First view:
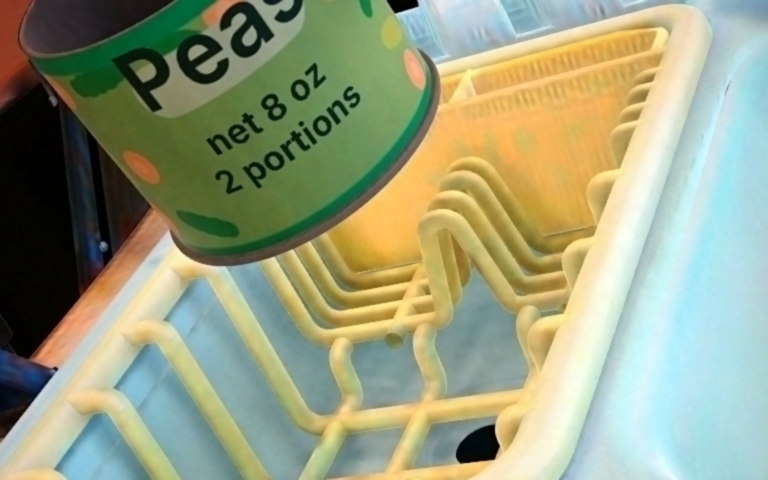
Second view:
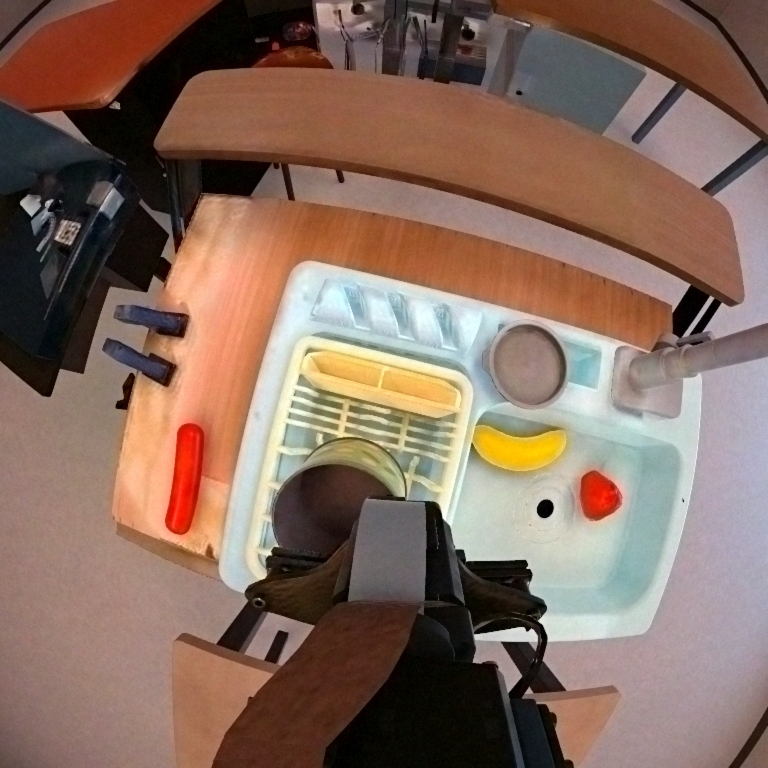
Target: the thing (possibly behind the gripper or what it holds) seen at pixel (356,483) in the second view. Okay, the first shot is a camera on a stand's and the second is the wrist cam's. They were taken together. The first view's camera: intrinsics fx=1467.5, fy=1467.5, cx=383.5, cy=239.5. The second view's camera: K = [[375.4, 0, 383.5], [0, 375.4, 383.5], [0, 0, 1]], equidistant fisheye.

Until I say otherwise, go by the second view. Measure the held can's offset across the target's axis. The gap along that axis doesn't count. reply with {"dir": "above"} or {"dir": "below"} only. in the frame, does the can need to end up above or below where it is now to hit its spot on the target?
{"dir": "above"}
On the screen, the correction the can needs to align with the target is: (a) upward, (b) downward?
(a) upward
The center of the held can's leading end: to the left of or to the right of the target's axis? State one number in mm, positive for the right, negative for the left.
-1.8
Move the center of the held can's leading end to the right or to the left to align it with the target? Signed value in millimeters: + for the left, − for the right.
-1.8
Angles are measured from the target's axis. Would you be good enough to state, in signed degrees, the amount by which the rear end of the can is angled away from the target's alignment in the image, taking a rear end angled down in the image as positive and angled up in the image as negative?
+9°
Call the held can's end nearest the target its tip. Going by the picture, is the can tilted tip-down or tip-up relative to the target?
tip-up
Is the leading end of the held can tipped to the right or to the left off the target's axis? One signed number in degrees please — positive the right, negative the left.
4
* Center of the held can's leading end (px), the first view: (303, 152)
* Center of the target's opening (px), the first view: (363, 245)
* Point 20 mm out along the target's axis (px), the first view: (323, 170)
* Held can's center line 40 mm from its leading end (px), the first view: (197, 6)
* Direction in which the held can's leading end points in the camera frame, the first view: [0.50, 0.69, 0.53]
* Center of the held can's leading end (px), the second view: (351, 490)
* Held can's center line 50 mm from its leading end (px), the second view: (338, 523)
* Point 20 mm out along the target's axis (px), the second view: (355, 487)
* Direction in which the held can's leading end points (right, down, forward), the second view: [0.04, -0.04, 1.00]
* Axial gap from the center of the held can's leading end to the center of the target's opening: 25.6 mm
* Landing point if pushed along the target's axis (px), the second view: (353, 484)
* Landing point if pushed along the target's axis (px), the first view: (355, 250)
